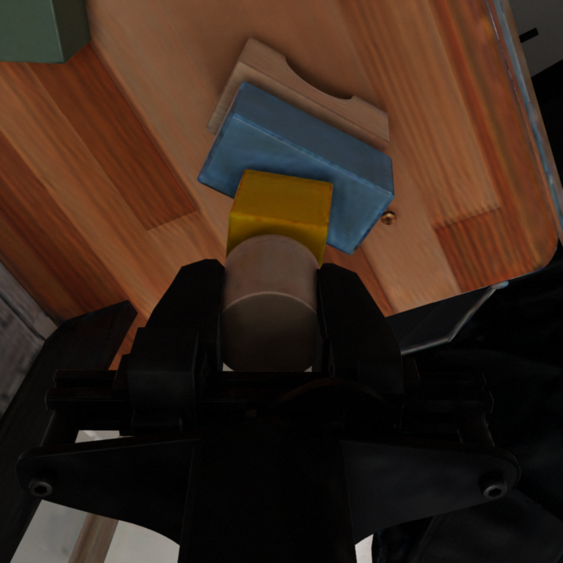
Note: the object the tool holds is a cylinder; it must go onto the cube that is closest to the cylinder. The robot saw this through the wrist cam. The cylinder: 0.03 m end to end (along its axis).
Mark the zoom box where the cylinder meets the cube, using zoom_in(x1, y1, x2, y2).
zoom_in(170, 130, 410, 370)
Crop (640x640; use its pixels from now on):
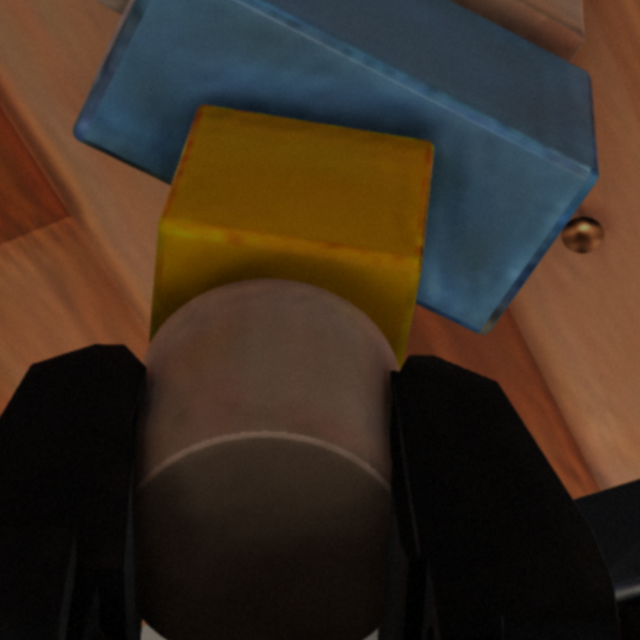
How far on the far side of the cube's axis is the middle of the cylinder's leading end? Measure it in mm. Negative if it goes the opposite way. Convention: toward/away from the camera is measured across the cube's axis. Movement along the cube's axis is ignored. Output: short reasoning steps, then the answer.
Leading end at (269, 390), cube at (275, 347)
Gap along the axis ≈ 8.1 mm
Pushed straight on, it lands at (278, 348)
Its miss has a component of 0.4 px away from the camera
Scale that way ≈ 7.1 px/mm
Offset = 0.4 / 7.1 = 0.1 mm
Final answer: 0.1
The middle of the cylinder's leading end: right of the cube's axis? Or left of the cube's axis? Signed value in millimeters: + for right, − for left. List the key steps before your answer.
Leading end at (269, 390), cube at (275, 347)
Gap along the axis ≈ 8.1 mm
Pushed straight on, it lands at (278, 348)
Its miss has a component of 3.0 px right
Scale that way ≈ 8.75 px/mm
Offset = 3.0 / 8.75 = 0.3 mm
Final answer: 0.3
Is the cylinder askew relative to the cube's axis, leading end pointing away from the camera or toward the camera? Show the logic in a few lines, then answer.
If it were straight, the cylinder would be seen about 37° from end-on
It's seen about 33° from end-on
Its back end leans 37 - 33 = 4° toward the camera, so its leading end points away from the camera
Final answer: away
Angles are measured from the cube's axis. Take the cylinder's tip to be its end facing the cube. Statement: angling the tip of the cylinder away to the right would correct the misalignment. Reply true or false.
true
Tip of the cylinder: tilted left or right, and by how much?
Left by 6°
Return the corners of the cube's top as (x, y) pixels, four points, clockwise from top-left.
(156, 221), (424, 264), (385, 463), (139, 423)
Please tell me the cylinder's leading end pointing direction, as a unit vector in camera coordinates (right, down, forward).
[-0.01, -0.55, 0.84]
